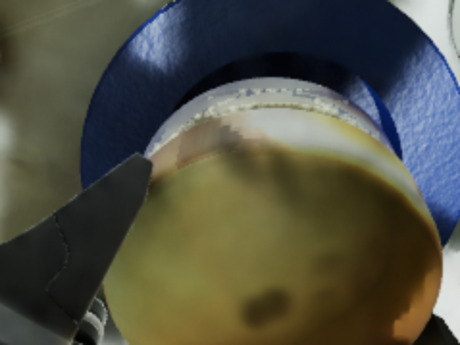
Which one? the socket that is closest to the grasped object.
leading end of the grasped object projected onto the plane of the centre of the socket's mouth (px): (265, 176)
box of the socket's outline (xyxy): [155, 52, 402, 285]

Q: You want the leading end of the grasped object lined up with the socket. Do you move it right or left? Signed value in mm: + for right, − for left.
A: 4

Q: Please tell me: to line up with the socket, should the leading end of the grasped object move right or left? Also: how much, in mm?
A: 4 mm right
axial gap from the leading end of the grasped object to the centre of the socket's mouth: 19 mm
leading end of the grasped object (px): (269, 201)

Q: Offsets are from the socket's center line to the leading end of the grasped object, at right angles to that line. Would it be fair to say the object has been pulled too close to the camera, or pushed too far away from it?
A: pulled
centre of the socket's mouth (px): (280, 176)

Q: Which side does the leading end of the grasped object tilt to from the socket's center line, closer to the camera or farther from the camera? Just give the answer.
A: closer

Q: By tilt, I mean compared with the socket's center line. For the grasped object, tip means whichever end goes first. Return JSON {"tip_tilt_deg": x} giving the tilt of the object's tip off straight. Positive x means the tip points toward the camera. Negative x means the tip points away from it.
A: {"tip_tilt_deg": 9}
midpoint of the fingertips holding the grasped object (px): (281, 258)
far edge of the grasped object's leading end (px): (291, 299)
